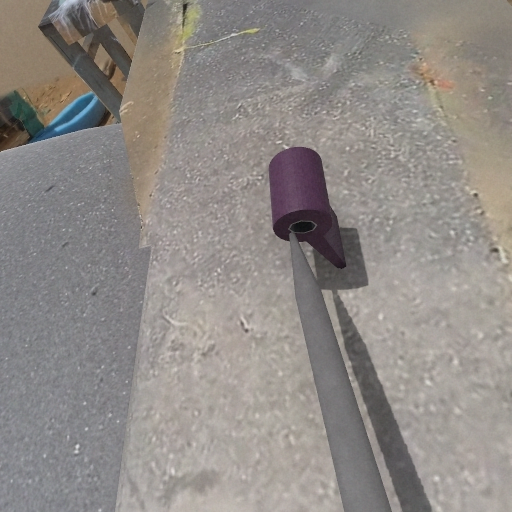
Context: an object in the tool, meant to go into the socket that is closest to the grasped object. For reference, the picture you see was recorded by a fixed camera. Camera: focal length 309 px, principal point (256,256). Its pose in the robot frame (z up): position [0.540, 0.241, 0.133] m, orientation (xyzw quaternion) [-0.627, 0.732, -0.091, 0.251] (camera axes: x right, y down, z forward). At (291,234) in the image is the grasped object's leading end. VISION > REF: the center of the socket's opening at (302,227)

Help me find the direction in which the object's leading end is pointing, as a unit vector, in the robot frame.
[0.98, 0.08, -0.17]
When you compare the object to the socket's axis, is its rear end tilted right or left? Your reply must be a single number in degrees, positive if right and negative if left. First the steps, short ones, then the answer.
Leading end at (291,234)
50 mm back along its center line: (330,377)
If it were straight, that would be at (308,387)
The difference has a component of 23.1 px right
At about 3.84 px/mm, that's 23.1 / 3.84 = 6.0 mm
Its rear end leans asin(6.0 / 50) = 7° that way, so its leading end points left
Answer: 7
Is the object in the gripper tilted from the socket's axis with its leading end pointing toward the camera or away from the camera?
away
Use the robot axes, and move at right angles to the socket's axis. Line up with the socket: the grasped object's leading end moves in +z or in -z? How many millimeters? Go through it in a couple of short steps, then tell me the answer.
Move right ≈ 3.9 mm, along [-0.05, -1.00, -0.08]
Move away from the camera ≈ -1.5 mm, along [0.00, 0.08, -1.00]
z: 3.9 × -0.08 + -1.5 × -1.0 = 1.2 mm
Answer: 1.2 mm +z
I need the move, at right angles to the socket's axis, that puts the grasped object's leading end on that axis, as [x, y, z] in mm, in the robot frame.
[-0.2, -4.0, 1.1]
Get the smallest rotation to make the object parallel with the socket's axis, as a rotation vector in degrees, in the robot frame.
[-1, -10, -8]
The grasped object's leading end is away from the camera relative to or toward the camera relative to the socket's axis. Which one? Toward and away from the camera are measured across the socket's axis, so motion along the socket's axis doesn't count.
away
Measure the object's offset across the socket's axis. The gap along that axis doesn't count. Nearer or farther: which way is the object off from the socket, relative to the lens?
Farther
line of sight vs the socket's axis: 57°
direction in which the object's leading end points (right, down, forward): [-0.12, -0.77, 0.63]
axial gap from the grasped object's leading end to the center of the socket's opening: 1.4 mm
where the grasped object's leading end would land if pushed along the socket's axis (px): (291,230)
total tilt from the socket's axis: 12°
